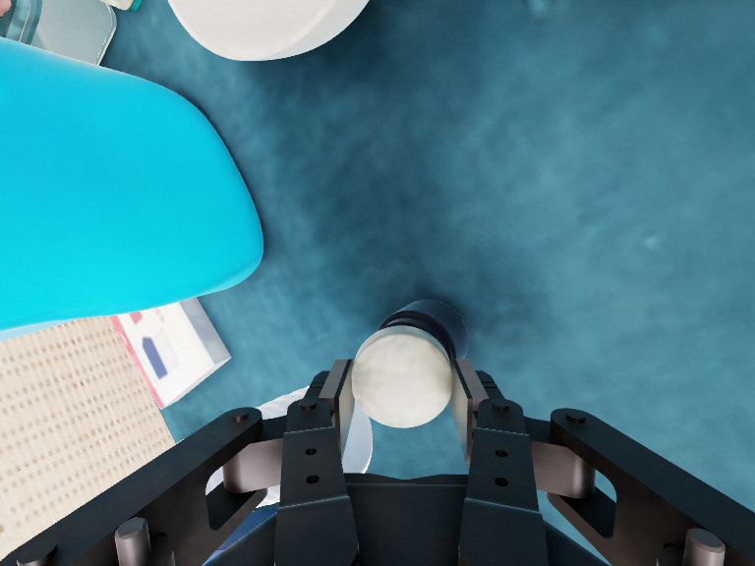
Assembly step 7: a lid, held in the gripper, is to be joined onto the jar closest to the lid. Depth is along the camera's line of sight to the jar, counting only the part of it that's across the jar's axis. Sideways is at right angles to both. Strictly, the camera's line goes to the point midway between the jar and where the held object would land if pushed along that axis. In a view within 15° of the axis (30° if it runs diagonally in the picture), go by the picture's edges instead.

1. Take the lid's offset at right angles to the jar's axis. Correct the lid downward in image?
No

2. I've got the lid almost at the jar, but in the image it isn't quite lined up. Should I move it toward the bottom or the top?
top

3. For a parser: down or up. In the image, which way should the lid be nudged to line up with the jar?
up

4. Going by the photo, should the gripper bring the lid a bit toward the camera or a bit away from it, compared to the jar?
A bit away from the camera, 2.2 mm.

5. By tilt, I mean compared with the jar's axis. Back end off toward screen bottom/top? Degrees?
Toward screen bottom, 19°

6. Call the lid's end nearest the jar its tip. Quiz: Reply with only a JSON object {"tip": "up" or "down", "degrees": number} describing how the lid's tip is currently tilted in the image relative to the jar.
{"tip": "up", "degrees": 19}

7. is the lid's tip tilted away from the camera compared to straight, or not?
yes
